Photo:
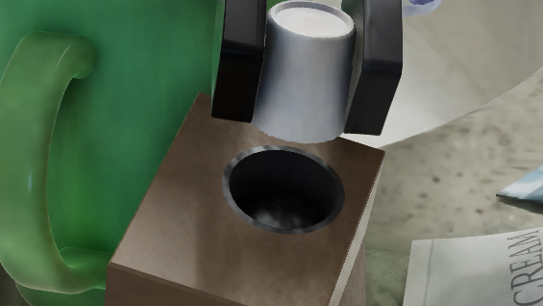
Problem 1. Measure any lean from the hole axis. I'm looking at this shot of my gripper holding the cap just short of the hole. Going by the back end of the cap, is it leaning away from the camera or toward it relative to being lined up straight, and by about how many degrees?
Away from the camera, 15°
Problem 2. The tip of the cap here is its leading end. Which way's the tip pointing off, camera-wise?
Toward the camera.
